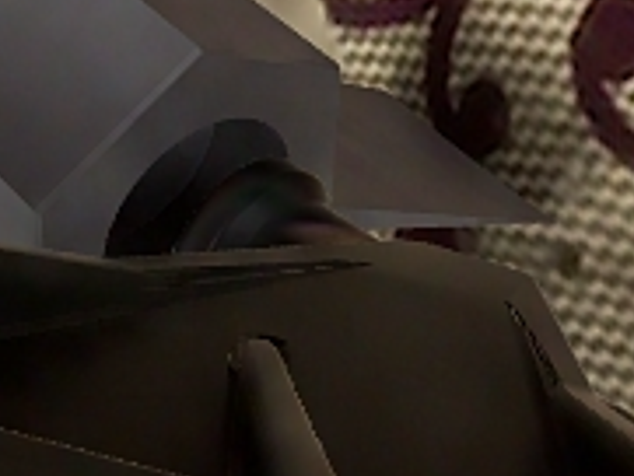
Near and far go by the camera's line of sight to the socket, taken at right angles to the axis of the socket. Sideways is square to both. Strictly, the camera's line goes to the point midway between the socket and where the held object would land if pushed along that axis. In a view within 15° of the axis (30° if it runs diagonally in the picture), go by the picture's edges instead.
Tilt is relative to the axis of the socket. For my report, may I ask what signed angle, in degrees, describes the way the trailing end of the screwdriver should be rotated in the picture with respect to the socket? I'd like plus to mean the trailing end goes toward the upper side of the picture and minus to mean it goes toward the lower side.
-6.6°
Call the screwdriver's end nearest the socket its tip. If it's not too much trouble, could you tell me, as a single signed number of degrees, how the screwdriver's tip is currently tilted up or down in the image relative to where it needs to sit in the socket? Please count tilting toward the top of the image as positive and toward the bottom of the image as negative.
-6.6°
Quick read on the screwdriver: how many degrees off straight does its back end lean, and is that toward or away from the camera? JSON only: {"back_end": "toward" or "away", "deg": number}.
{"back_end": "away", "deg": 3.4}
